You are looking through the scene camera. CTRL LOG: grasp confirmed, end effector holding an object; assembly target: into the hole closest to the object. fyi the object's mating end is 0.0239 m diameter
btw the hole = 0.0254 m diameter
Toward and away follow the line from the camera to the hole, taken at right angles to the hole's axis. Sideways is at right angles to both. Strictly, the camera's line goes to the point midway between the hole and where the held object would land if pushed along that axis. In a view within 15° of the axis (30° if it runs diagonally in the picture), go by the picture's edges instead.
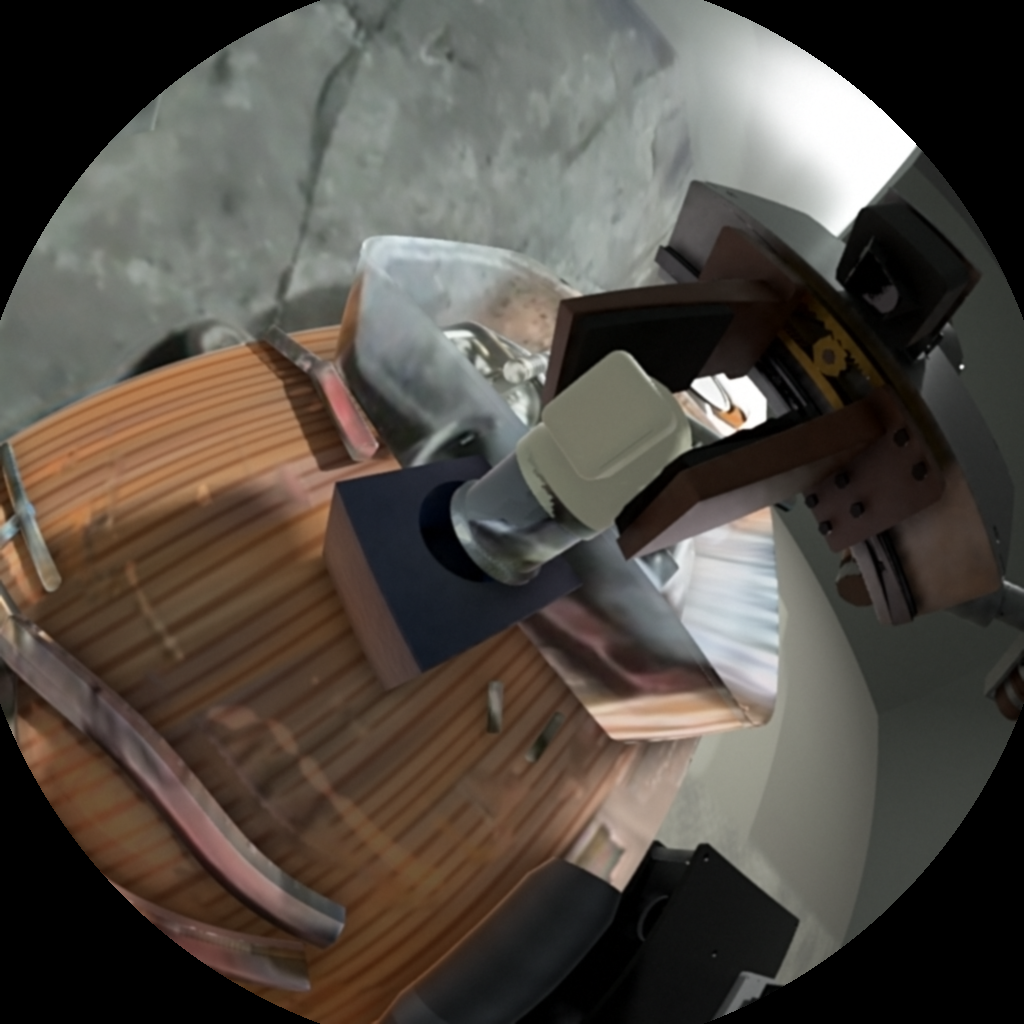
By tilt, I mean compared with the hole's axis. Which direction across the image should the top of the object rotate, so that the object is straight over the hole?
Left
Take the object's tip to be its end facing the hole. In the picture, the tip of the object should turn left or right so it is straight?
right
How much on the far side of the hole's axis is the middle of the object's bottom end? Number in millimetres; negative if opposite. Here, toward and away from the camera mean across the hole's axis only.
-0.9
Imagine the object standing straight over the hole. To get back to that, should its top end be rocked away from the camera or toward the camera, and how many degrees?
Toward the camera, 17 degrees.
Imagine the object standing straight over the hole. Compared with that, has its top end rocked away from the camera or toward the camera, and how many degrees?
Away from the camera, 17 degrees.
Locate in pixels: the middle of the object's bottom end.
[496, 532]
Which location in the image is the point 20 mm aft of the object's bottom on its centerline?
[570, 478]
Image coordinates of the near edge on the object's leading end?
[475, 562]
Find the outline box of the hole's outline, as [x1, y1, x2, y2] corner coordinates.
[419, 480, 524, 582]
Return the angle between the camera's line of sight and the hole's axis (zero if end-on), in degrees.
39
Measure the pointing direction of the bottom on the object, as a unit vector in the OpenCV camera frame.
[-0.71, 0.53, 0.47]
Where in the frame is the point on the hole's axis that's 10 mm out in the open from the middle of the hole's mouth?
[495, 504]
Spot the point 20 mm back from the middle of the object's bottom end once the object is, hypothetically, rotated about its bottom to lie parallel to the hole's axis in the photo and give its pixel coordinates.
[549, 477]
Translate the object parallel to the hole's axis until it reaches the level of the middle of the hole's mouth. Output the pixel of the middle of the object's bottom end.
[485, 543]
